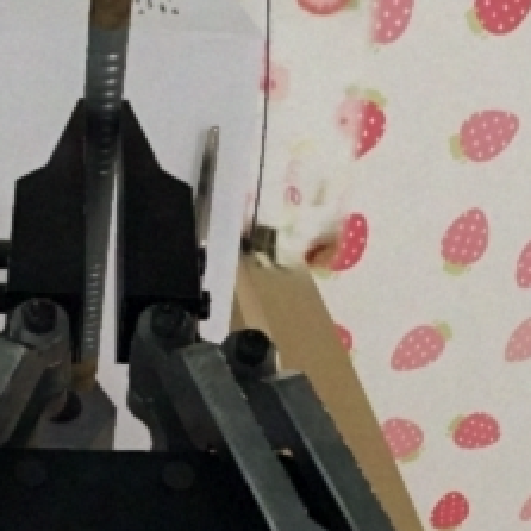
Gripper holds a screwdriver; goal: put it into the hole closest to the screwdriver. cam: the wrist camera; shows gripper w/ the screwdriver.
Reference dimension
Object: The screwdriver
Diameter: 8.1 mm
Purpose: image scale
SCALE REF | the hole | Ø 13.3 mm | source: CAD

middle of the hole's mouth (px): [60, 405]
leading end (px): [82, 385]
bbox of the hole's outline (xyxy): [39, 388, 82, 423]
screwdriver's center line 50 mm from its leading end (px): [90, 268]
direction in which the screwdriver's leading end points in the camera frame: [-0.09, 0.63, 0.77]
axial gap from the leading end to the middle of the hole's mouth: 16.2 mm
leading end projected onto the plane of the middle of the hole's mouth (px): [80, 418]

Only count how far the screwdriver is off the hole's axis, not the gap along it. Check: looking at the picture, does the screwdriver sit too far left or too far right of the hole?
Too far right

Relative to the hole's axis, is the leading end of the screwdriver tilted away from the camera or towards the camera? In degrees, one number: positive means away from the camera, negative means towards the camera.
3

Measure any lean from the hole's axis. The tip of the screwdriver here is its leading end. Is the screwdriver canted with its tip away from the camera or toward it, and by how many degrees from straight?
Tip away from the camera, 3°

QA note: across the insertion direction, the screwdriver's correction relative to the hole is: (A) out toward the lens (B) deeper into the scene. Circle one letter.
B

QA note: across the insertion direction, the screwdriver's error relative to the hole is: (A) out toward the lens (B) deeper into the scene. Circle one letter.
A
